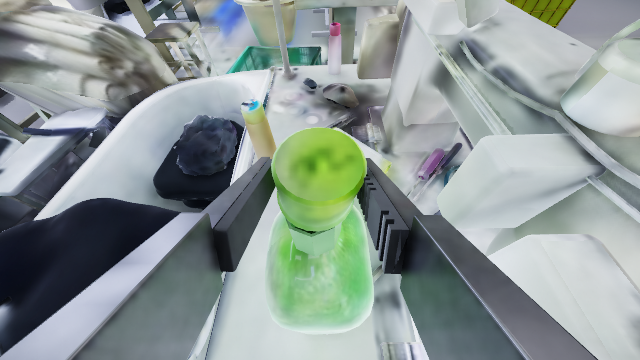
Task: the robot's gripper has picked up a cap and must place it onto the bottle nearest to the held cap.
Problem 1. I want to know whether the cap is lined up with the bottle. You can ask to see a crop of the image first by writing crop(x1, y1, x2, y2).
crop(210, 100, 400, 290)
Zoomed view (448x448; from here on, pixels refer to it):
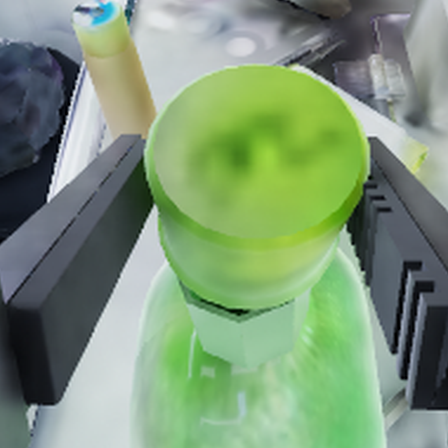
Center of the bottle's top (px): (241, 253)
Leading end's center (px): (249, 221)
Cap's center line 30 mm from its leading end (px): (246, 144)
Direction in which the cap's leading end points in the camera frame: [-0.01, 0.46, 0.89]
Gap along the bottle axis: 8.0 mm
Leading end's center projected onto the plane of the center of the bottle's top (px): (251, 241)
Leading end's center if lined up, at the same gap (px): (238, 234)
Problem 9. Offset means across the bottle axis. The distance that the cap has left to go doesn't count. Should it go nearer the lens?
Yes
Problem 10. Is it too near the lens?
No
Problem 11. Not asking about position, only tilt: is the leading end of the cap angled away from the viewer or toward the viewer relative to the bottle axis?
Away
